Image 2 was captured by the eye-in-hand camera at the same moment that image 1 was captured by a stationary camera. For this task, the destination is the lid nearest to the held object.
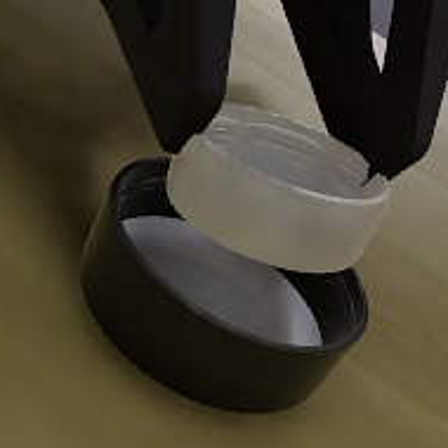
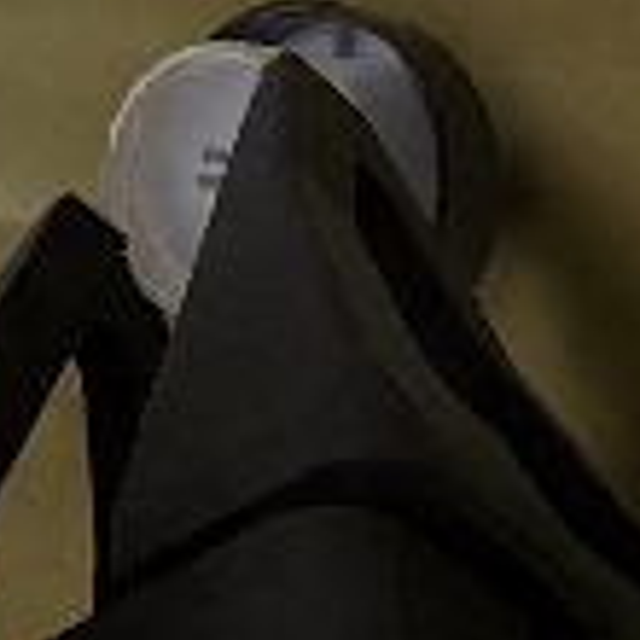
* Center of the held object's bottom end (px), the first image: (264, 216)
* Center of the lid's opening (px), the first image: (248, 243)
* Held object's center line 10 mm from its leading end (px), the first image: (288, 154)
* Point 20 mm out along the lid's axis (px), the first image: (317, 130)
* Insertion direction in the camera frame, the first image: [-0.47, 0.72, 0.52]
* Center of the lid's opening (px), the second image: (287, 179)
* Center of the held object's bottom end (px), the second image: (262, 180)
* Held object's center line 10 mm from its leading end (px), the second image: (220, 181)
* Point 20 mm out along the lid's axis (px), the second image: (179, 171)
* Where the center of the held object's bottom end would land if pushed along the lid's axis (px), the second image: (287, 182)
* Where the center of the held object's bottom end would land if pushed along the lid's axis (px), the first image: (248, 242)

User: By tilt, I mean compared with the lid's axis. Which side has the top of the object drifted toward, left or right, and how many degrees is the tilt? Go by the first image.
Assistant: Left, 9°

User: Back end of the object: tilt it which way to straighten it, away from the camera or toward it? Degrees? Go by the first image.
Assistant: Toward the camera, 2°

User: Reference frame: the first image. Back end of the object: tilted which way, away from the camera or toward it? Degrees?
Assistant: Away from the camera, 2°

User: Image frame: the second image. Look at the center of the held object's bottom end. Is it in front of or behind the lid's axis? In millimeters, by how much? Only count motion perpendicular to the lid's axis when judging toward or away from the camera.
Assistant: 0 mm

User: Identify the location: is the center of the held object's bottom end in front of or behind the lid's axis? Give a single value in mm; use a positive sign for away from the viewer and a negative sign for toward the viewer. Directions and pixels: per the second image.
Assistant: 0
